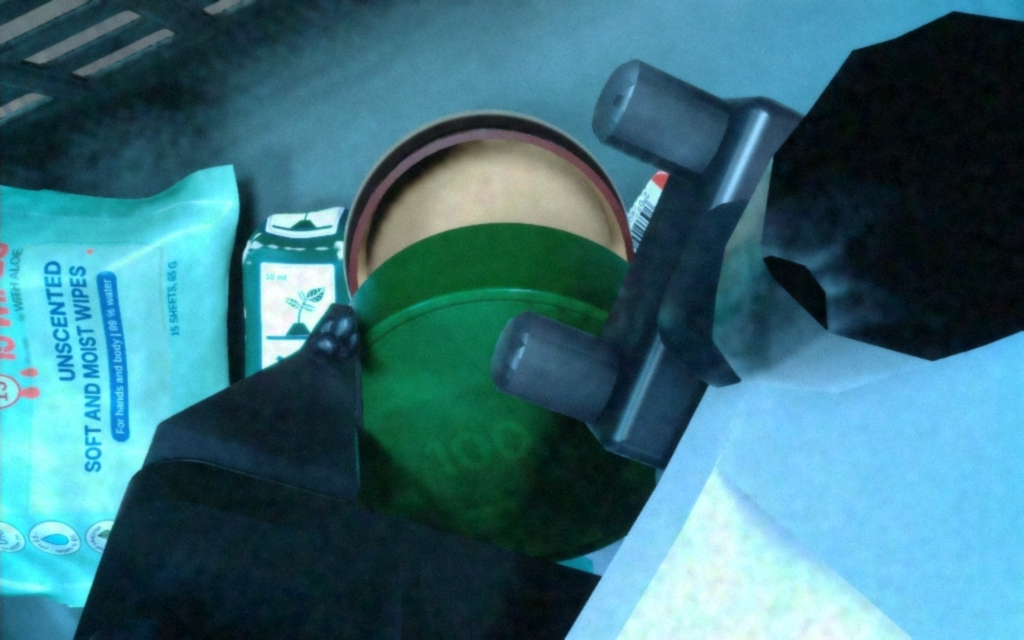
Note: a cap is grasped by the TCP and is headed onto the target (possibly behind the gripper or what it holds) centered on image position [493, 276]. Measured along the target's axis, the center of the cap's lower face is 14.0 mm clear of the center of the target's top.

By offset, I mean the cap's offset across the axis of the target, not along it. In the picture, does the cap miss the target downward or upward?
It misses downward in the picture.
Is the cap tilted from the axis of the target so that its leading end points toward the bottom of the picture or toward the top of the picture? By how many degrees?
Up, 22°
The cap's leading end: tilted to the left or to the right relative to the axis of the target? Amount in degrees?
Right, 4°
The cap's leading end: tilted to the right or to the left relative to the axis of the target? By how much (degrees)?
Right, 4°
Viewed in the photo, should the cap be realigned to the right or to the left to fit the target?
Left
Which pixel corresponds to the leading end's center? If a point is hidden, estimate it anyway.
(507, 373)
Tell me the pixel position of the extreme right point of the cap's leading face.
(679, 378)
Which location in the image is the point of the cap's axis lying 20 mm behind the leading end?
(505, 443)
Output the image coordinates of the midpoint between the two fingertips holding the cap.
(510, 389)
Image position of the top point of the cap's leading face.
(505, 221)
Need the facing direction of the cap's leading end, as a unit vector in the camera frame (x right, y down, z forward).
[0.02, -0.58, 0.82]
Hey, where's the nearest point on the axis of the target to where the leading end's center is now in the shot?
(496, 288)
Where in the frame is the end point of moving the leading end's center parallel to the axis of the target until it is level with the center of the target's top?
(503, 354)
